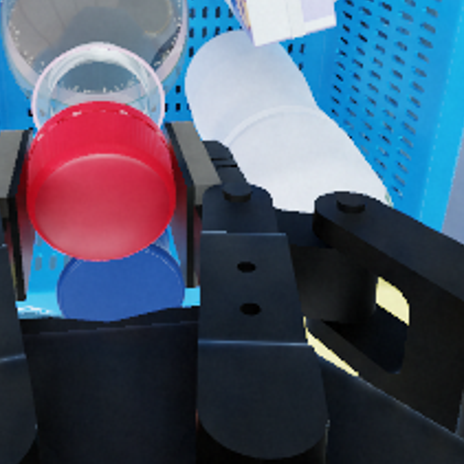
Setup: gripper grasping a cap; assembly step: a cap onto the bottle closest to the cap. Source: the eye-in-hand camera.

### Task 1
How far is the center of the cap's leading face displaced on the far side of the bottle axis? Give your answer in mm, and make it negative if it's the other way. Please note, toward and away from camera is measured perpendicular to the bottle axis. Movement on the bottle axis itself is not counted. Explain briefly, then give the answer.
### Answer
Leading end at (99, 160), bottle at (100, 139)
Gap along the axis ≈ 7.7 mm
Pushed straight on, it lands at (98, 144)
Its miss has a component of 4.7 px further from the camera
Scale that way ≈ 3.85 px/mm
Offset = 4.7 / 3.85 = 1.2 mm
=> 1.2
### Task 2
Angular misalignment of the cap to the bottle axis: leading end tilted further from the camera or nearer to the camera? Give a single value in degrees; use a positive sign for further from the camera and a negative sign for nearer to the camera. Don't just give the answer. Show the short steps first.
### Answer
Leading end at (99, 160)
10 mm back along its center line: (101, 188)
If it were straight, that would be at (100, 185)
The difference has a component of 3.6 px further from the camera
At about 4.12 px/mm, that's 3.6 / 4.12 = 0.9 mm
Its tail end leans asin(0.9 / 10) = 5° that way, so its leading end points nearer to the camera
=> -5
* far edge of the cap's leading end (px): (101, 215)
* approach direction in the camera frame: [-0.10, -0.45, 0.89]
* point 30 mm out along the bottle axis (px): (103, 213)
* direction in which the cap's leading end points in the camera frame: [-0.12, -0.53, 0.84]
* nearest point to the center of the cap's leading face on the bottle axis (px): (101, 155)
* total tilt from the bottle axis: 5°
